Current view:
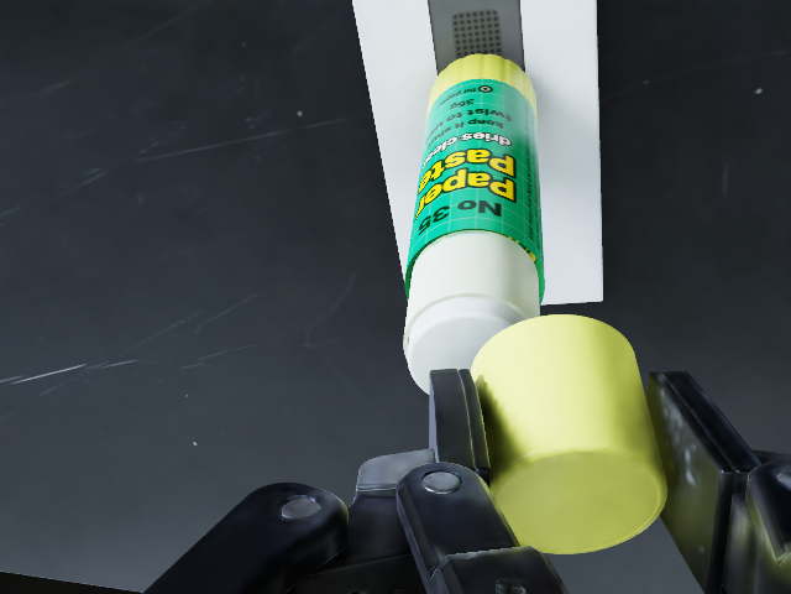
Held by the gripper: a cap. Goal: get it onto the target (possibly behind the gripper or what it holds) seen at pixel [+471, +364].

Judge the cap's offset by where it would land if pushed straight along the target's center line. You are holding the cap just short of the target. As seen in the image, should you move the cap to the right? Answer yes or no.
No
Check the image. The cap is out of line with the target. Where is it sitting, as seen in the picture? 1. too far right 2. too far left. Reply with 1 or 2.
1
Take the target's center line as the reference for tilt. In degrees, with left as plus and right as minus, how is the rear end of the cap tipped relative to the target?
-5°
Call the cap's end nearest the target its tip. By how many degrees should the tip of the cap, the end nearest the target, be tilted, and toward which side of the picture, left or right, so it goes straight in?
5° to the right
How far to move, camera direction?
2.9 mm away from the camera.
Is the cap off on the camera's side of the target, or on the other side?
the camera's side
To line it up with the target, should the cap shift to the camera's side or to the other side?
the other side
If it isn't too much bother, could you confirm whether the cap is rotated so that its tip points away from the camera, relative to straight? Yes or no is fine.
No
